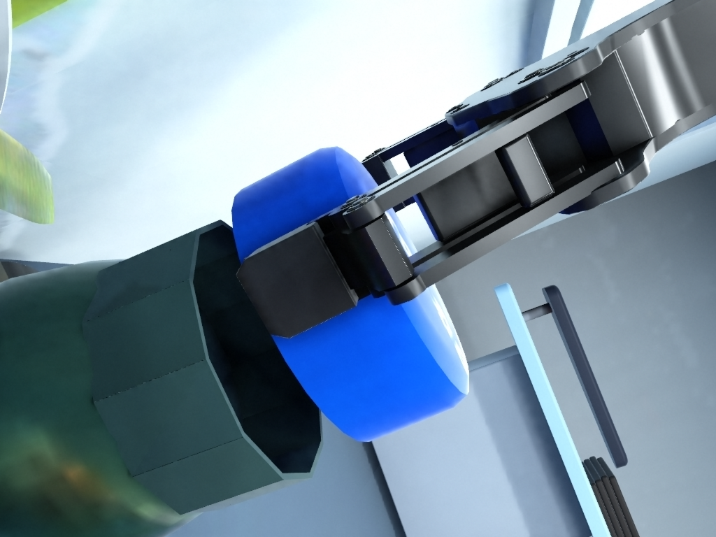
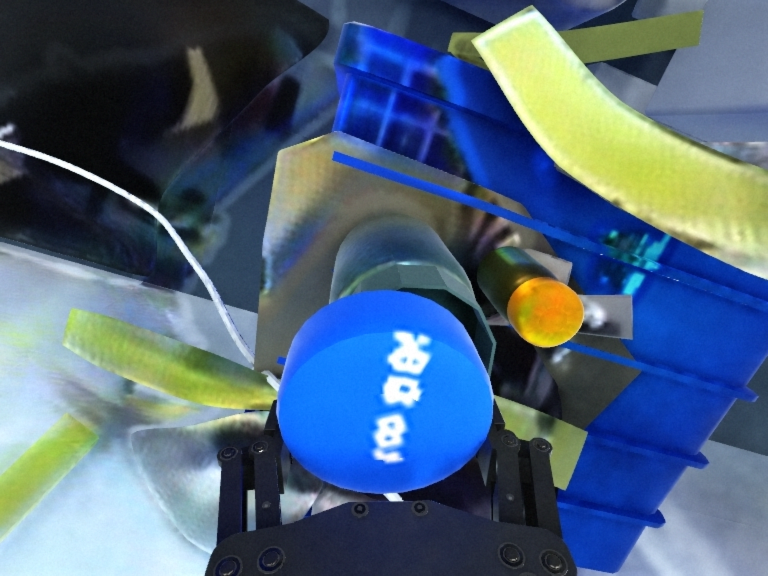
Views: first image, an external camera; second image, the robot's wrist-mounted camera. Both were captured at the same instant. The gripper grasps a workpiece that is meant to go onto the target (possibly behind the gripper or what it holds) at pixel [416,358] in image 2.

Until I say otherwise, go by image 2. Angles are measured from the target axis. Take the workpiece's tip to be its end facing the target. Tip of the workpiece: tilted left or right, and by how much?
Right by 2°
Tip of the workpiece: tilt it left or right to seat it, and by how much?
Left by 2°
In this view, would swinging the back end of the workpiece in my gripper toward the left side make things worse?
Yes
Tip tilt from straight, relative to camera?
5° toward the camera.
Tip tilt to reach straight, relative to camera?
5° away from the camera.
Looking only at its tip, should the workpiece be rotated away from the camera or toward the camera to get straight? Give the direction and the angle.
Away from the camera, 5°
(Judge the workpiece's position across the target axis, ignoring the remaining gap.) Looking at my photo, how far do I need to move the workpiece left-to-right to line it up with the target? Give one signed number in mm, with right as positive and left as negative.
+14 mm
